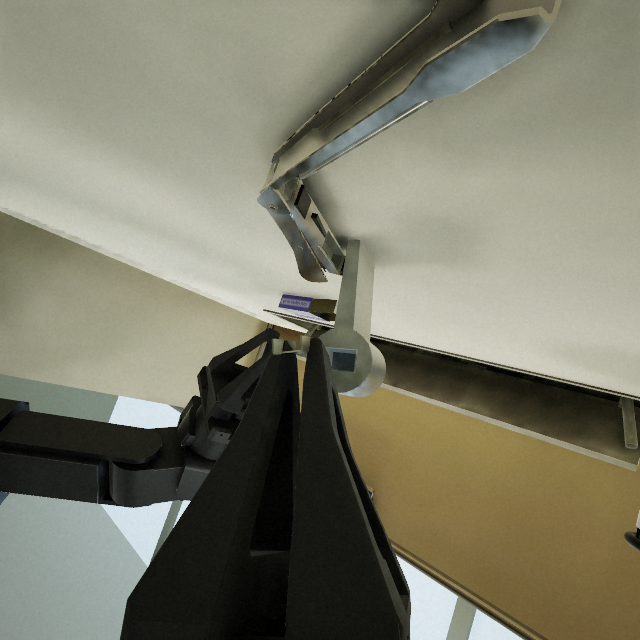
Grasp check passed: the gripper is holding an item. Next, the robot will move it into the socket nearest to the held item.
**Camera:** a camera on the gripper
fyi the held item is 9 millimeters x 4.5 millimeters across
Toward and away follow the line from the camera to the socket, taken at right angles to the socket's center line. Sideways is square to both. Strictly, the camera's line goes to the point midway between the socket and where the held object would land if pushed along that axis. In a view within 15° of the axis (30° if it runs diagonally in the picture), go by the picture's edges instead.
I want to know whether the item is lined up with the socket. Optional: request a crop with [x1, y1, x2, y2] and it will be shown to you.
[240, 250, 390, 400]
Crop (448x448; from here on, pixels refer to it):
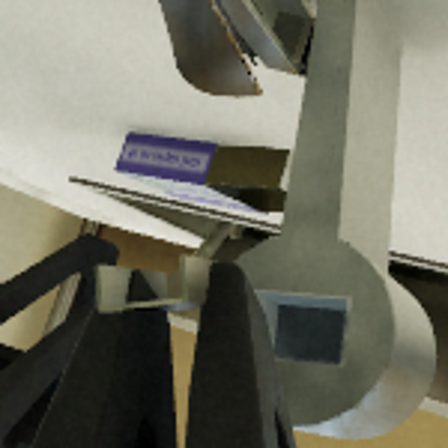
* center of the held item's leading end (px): [200, 288]
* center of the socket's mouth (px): [297, 327]
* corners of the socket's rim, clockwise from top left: [255, 292], [347, 300], [340, 364], [247, 355]
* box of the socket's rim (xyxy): [247, 292, 347, 364]
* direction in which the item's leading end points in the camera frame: [0.20, 0.08, 0.98]
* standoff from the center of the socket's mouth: 35.6 mm
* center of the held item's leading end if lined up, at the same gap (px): [215, 287]
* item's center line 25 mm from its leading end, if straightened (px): [113, 247]
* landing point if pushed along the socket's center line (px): [285, 328]

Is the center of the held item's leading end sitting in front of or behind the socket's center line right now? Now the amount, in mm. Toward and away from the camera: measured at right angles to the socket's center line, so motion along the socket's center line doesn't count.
behind, 1.6 mm

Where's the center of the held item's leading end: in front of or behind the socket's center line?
behind

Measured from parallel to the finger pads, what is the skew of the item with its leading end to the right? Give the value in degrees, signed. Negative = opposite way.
0

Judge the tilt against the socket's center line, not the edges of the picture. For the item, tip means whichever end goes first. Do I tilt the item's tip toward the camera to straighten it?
Yes.

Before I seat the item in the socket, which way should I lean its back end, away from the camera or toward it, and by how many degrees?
Away from the camera, by 10 degrees.

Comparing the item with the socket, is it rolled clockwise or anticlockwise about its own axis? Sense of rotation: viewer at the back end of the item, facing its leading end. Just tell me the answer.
anticlockwise

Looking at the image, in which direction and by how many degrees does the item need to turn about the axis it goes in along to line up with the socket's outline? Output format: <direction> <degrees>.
clockwise 11

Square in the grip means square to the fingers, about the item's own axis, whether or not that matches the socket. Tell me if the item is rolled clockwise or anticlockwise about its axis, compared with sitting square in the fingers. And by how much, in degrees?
anticlockwise, 1°
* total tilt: 11°
